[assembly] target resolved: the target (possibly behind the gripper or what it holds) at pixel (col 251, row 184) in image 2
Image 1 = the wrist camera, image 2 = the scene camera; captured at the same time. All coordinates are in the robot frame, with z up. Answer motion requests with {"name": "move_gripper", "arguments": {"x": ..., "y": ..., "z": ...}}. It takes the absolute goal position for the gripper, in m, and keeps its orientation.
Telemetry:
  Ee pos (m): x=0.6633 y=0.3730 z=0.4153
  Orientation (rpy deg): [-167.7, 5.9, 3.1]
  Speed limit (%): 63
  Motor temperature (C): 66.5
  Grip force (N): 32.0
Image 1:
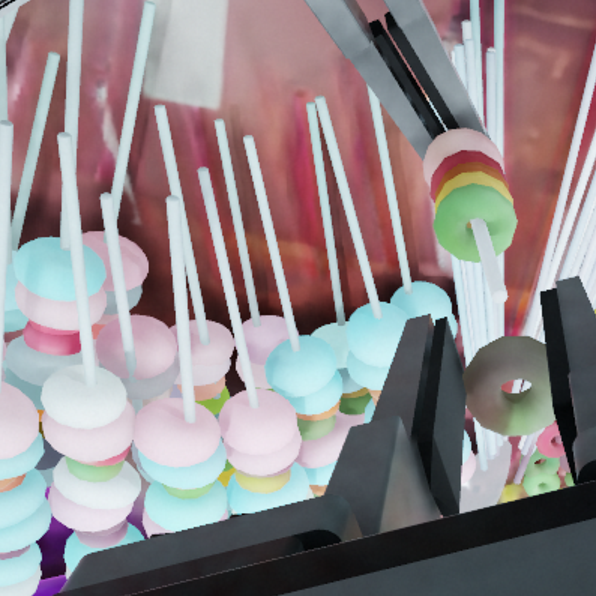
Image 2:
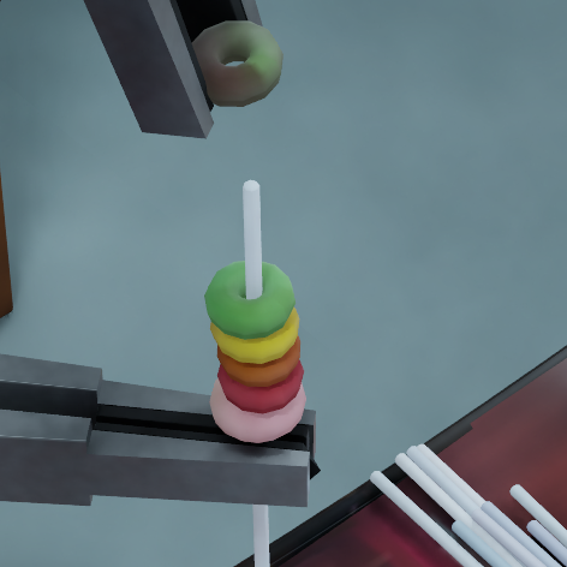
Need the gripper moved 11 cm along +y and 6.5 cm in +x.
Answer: {"name": "move_gripper", "arguments": {"x": 0.7283, "y": 0.4830, "z": 0.4153}}
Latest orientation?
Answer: [-167.7, 5.9, 3.1]
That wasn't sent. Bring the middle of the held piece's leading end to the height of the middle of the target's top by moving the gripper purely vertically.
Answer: {"name": "move_gripper", "arguments": {"x": 0.6633, "y": 0.3730, "z": 0.3868}}
